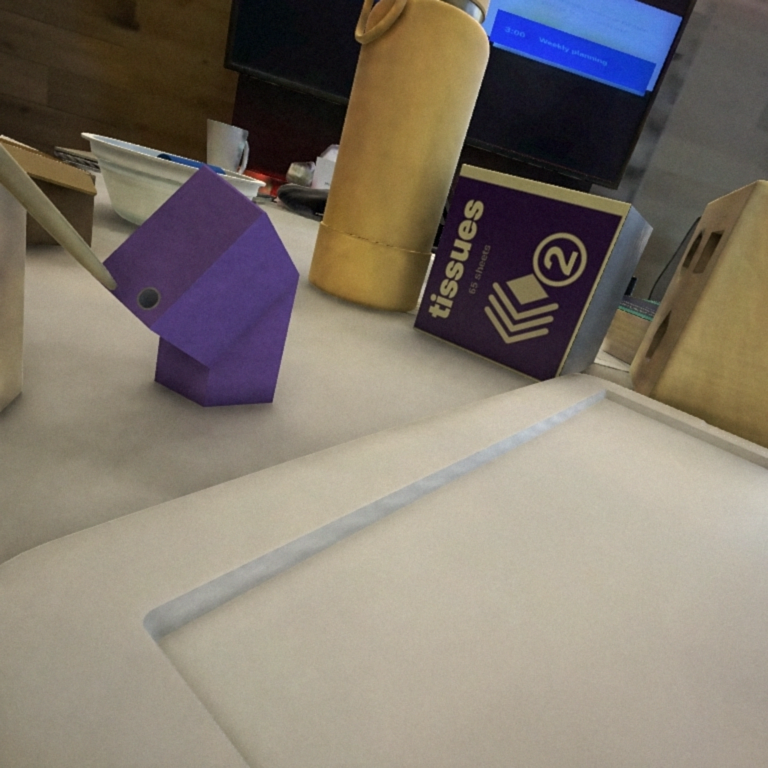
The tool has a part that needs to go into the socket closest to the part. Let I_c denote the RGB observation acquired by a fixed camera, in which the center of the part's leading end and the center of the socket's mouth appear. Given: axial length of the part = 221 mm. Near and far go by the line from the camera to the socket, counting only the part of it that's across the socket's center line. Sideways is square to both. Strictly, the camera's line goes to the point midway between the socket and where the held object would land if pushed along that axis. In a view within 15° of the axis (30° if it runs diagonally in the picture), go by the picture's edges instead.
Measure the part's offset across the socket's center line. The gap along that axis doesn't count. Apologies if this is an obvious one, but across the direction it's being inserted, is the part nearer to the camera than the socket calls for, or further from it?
further
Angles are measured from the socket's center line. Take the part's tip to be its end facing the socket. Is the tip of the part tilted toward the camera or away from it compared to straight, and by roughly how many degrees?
Away from the camera, 9°
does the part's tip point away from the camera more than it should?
yes
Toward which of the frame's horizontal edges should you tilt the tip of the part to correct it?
Toward the top edge
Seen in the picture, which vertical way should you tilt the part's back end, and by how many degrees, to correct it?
Down, 7°
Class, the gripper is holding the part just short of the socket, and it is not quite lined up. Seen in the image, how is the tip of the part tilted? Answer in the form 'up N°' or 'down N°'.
down 7°
